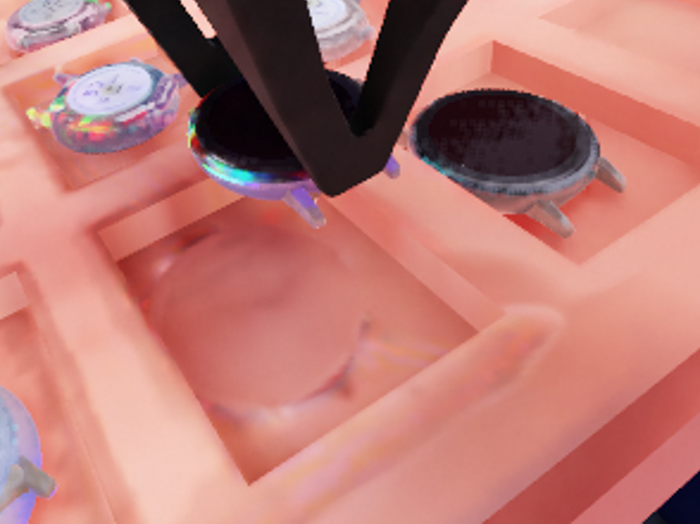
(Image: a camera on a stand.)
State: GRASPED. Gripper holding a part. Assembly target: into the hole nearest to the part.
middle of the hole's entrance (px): [275, 268]
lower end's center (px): [284, 149]
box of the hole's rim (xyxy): [97, 136, 508, 492]
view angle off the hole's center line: 41°
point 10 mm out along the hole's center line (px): [270, 234]
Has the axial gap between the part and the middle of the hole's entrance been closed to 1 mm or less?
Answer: no
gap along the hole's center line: 10.9 mm
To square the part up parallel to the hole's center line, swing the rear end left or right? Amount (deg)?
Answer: right, 1°
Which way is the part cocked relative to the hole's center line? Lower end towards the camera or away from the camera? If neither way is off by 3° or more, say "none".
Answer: none
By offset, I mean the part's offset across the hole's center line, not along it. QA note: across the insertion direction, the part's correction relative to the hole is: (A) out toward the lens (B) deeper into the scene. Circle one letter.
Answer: A
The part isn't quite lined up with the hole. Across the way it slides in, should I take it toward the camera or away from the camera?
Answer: toward
